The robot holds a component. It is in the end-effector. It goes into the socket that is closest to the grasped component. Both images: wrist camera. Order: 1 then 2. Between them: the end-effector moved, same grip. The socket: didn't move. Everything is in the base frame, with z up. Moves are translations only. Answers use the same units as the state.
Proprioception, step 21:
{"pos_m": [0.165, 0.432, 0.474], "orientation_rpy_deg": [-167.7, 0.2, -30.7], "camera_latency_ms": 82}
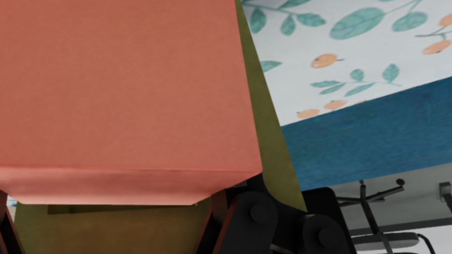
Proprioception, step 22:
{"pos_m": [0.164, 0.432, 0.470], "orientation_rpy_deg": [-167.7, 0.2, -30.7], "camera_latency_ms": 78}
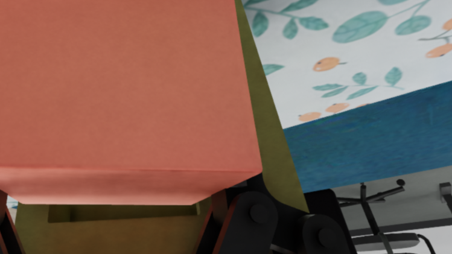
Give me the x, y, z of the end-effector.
[0.164, 0.432, 0.470]
